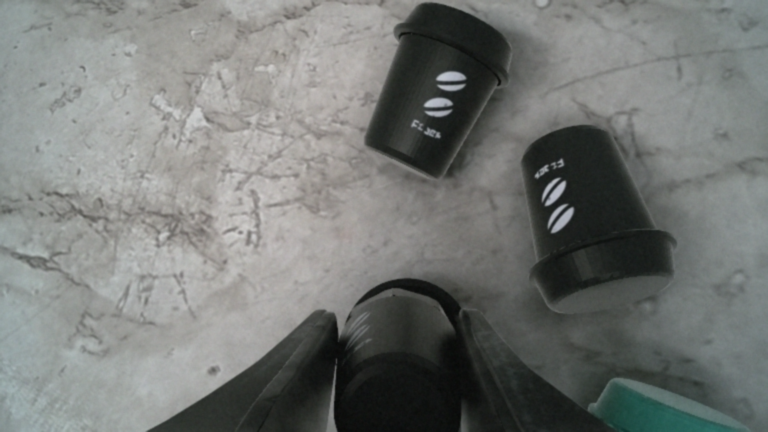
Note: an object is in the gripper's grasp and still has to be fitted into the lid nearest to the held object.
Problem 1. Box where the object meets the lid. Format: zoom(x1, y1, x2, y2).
zoom(300, 212, 520, 432)
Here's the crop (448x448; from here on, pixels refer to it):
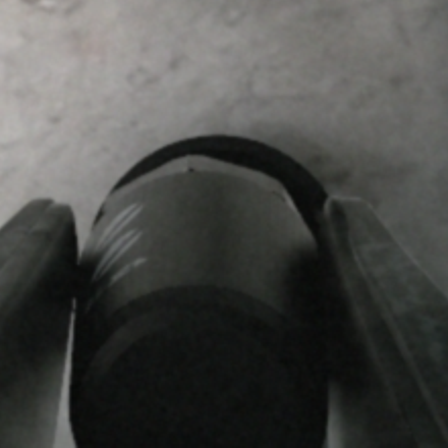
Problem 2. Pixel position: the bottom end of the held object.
(201, 268)
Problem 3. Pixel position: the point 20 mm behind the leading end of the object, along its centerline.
(200, 331)
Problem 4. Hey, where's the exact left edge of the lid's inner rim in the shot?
(97, 271)
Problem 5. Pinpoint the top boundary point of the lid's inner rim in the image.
(214, 148)
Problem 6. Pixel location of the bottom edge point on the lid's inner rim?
(216, 397)
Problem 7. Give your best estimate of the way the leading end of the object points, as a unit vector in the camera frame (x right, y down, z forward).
[0.03, -0.15, 0.99]
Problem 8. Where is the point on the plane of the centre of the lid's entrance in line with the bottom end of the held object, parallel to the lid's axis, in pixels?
(210, 270)
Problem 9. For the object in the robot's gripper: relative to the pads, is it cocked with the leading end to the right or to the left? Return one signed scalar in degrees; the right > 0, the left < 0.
-1
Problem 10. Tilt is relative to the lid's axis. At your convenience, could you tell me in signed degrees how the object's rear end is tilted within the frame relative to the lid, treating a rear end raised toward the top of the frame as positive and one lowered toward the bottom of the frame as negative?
-23°
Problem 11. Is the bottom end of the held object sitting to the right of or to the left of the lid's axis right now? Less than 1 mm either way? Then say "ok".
ok
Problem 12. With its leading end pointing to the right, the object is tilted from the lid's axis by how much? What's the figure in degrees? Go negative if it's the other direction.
-9
